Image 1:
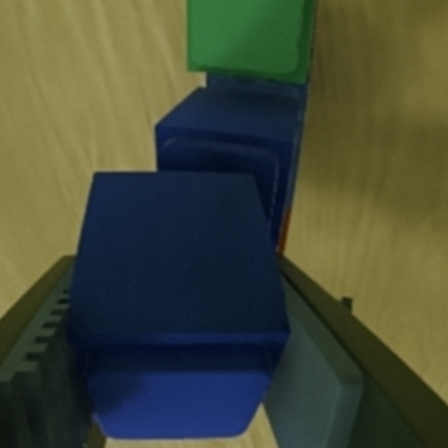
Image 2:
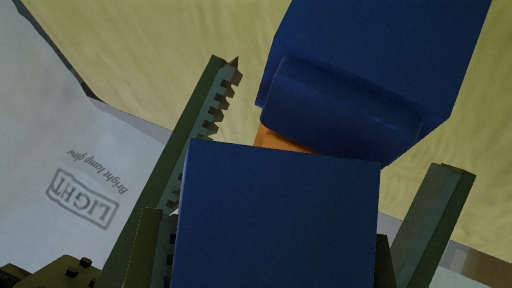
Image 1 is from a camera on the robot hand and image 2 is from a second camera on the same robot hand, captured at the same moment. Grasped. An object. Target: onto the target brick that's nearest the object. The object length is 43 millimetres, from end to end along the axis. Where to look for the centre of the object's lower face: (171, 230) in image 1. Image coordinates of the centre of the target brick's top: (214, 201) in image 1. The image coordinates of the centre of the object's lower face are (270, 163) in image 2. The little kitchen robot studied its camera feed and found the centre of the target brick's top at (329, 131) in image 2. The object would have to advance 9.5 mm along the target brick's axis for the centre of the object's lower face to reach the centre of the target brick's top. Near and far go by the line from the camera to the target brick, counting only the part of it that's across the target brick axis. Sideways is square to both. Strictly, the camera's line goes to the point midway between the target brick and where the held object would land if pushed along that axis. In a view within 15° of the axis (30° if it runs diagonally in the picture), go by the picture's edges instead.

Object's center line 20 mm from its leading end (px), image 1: (173, 299)
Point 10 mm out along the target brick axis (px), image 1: (203, 224)
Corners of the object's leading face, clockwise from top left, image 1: (93, 171), (253, 173), (232, 278), (106, 277)
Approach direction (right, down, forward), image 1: [0.28, -0.71, 0.64]
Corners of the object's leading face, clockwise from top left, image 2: (189, 137), (382, 162), (329, 182), (183, 164)
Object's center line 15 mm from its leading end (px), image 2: (262, 243)
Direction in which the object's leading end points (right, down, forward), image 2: [0.10, -0.98, 0.18]
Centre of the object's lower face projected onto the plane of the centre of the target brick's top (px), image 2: (290, 120)
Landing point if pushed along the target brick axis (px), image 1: (184, 208)
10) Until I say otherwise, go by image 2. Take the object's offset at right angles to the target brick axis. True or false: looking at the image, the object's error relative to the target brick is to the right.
False
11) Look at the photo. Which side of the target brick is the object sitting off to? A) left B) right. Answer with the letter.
A
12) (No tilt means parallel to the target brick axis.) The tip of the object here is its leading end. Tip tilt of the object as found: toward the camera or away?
As found, the tip is tilted 8° toward the camera.
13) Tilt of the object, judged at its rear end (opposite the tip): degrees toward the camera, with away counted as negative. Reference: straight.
-8°
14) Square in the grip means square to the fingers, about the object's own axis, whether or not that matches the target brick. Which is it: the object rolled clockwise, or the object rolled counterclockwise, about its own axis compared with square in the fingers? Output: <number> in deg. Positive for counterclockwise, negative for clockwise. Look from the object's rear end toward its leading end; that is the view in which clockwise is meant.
-1
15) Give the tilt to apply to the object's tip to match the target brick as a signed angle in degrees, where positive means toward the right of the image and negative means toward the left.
+18°
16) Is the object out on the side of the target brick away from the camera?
Yes
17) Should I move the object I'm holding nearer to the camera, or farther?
I should move it nearer.
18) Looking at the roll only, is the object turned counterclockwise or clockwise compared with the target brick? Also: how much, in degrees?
4 degrees clockwise
